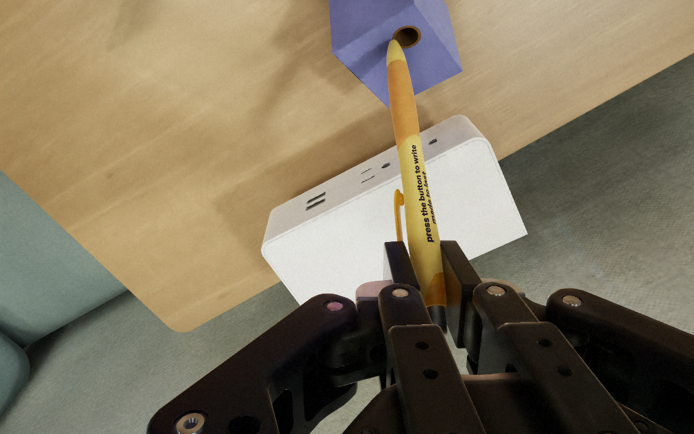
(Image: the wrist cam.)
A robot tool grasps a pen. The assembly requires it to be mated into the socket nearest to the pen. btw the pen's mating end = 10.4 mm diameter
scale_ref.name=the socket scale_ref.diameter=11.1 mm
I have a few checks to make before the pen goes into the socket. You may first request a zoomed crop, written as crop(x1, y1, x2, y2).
crop(340, 0, 450, 110)
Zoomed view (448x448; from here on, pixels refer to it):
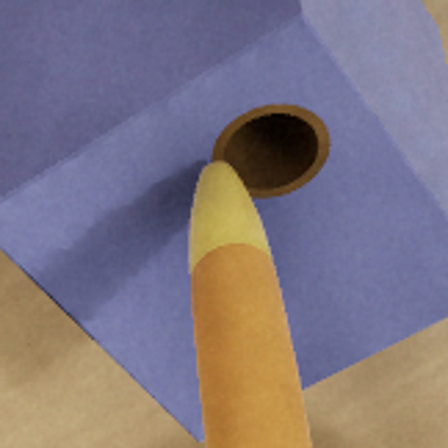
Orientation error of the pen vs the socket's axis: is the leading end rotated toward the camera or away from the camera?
away
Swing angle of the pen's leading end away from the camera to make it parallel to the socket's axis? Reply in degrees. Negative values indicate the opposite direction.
-1.9
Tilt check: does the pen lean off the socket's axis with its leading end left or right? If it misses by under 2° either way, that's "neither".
neither
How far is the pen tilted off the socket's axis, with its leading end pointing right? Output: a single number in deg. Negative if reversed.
0.1
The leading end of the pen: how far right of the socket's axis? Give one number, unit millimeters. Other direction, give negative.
-6
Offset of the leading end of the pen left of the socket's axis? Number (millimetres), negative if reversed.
6
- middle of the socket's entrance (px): (270, 152)
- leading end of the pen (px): (216, 174)
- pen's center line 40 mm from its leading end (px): (256, 438)
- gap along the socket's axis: 2 mm
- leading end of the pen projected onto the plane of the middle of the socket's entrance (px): (214, 161)
